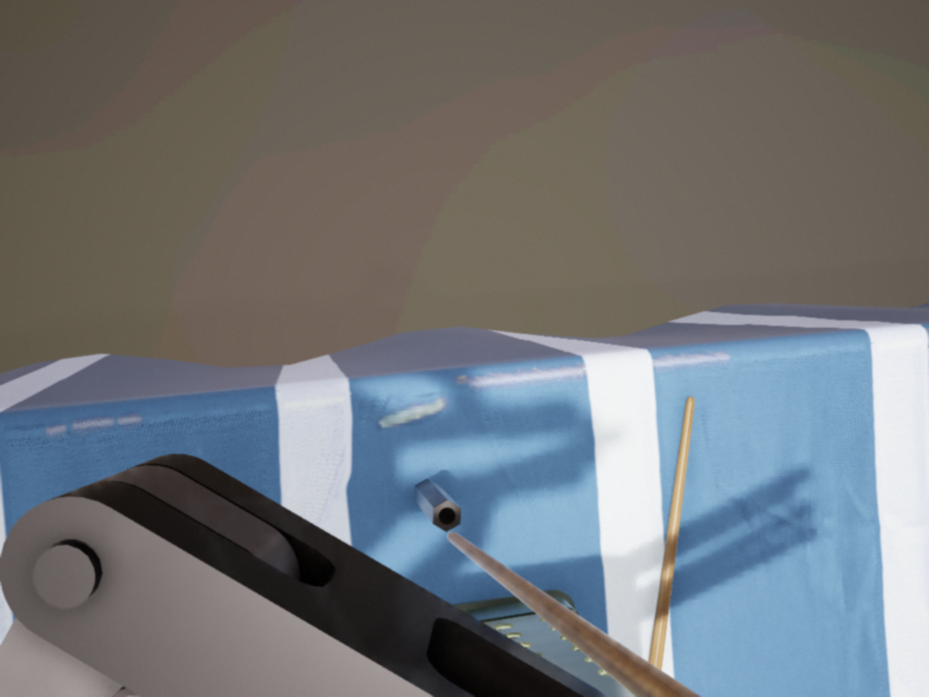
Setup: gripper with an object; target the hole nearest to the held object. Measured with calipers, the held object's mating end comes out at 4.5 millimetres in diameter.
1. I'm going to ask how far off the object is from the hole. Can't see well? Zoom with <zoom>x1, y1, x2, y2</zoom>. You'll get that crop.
<zoom>400, 470, 500, 570</zoom>
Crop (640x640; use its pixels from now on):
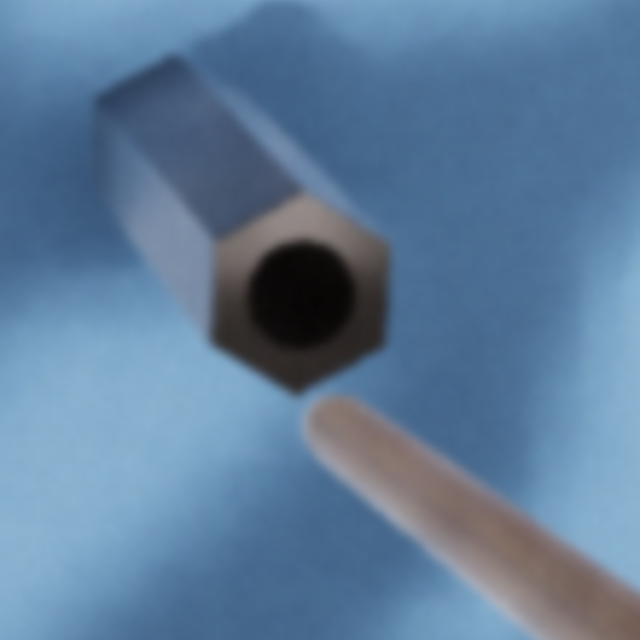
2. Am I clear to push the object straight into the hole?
No. Swing the object's rear end 6 degrees left, pivoting on its leading end. Shift the object 0.7 mm right and 4.4 mm up in the image. Then push it straight in.
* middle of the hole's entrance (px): [301, 294]
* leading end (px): [327, 420]
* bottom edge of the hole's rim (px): [301, 349]
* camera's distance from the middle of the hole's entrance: 34.0 cm
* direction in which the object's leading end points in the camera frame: [-0.28, 0.00, 0.96]
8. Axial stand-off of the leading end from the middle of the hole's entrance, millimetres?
Hard to tell when looking along the axis: about 0 to 24 mm. A side view would settle it.
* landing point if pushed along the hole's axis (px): [289, 372]
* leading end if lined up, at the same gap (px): [339, 339]
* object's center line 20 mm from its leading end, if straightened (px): [390, 501]
